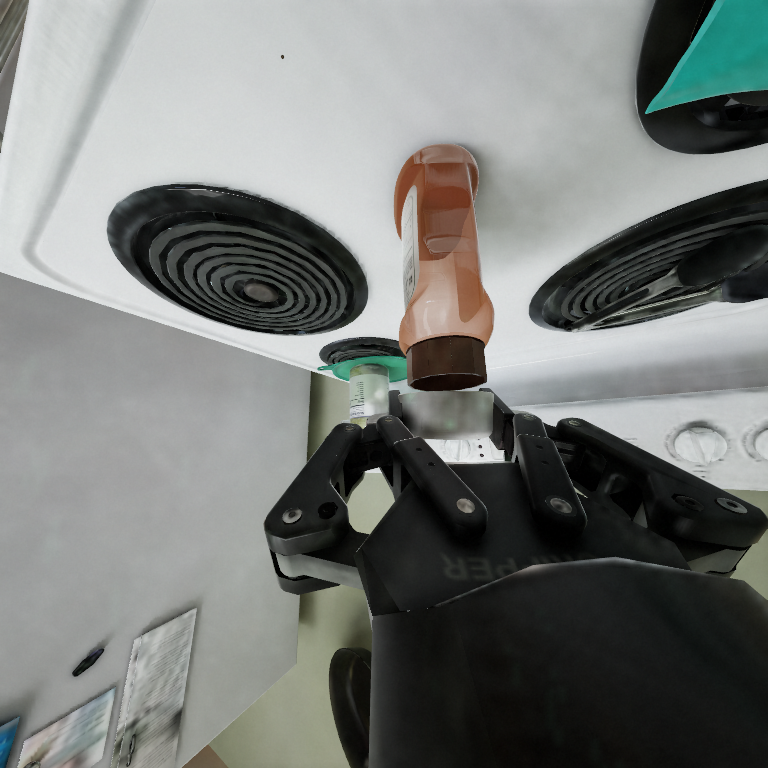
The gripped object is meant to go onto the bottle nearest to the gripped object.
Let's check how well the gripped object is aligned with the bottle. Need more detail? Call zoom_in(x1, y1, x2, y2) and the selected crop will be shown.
zoom_in(380, 320, 530, 470)
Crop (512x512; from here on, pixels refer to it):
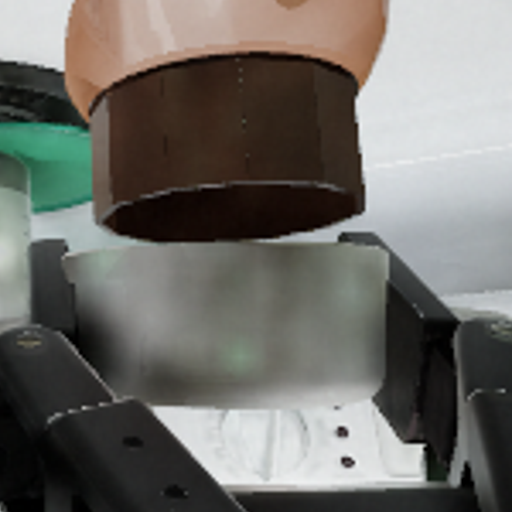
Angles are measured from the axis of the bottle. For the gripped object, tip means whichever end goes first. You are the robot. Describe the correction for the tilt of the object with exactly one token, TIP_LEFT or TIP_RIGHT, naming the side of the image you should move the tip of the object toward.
TIP_LEFT
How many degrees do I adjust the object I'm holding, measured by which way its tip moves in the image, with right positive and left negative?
-2°
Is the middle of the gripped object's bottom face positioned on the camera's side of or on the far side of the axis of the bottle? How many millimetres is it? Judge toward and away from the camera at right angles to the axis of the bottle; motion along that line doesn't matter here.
Unclear from this view: probably between 9 mm to the camera's side and 2 mm to the far side. A closer look or another angle would help.
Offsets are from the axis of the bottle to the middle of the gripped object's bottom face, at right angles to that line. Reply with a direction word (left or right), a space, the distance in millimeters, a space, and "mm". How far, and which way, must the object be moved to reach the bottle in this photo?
right 2 mm
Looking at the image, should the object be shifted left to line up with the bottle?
No
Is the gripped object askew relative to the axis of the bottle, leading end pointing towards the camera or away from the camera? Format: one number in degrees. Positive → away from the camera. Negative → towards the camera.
-7
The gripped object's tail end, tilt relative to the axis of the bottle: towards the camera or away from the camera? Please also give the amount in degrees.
7 degrees away
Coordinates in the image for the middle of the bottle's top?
(227, 218)
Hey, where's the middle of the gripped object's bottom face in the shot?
(217, 255)
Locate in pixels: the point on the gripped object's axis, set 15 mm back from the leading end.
(220, 342)
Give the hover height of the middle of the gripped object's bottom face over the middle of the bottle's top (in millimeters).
8
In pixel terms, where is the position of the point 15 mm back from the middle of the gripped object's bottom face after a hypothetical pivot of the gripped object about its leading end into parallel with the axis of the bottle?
(223, 342)
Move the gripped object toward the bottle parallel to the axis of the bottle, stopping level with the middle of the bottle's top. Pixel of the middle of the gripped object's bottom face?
(214, 212)
